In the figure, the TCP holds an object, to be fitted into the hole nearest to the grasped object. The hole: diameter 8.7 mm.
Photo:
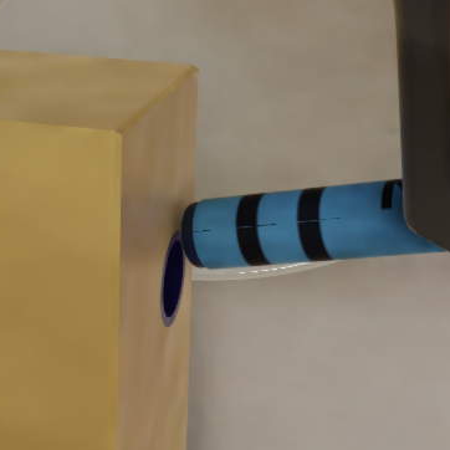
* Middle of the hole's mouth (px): (173, 278)
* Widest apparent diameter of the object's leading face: 66 px
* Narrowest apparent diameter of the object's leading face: 29 px
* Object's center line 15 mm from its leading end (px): (320, 224)
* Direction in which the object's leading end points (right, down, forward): [-0.86, 0.12, 0.50]
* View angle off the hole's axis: 77°
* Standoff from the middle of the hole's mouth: 1 mm
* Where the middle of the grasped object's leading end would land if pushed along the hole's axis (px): (181, 233)

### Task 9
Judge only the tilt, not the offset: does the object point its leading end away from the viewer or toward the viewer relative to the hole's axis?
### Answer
Away

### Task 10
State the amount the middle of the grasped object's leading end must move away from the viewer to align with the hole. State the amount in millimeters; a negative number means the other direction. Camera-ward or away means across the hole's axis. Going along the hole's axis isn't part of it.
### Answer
-1
